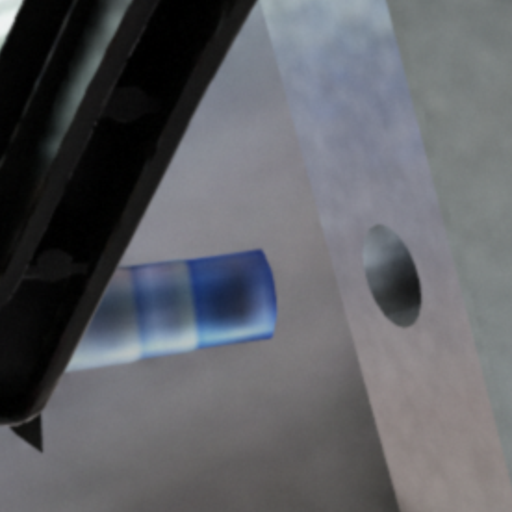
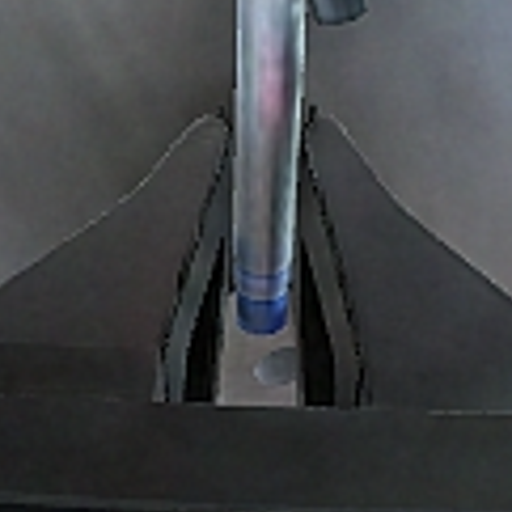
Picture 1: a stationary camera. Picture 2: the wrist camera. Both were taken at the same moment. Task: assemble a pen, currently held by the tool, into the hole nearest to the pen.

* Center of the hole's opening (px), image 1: (391, 276)
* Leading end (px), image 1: (272, 293)
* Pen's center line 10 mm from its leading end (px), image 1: (153, 310)
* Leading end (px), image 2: (261, 321)
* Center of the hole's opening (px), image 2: (283, 365)
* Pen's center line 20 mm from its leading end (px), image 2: (264, 209)
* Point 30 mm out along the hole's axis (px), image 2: (224, 210)
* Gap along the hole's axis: 11.4 mm
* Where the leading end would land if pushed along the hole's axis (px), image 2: (282, 377)
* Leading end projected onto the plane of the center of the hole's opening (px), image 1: (392, 250)

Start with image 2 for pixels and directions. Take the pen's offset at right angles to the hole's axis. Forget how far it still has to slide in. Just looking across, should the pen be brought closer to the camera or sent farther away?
farther away

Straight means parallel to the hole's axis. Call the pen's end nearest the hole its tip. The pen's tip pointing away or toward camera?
away

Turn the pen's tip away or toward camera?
toward

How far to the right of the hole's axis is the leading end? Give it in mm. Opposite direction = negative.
-0.8

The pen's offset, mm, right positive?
-0.8 mm

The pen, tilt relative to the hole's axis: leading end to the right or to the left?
Left

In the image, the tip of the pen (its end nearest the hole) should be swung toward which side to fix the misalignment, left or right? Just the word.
right

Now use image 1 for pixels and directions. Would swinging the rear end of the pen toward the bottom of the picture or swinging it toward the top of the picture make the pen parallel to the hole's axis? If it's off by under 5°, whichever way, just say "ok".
Down

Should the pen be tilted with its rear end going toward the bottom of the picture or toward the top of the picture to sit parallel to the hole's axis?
Down
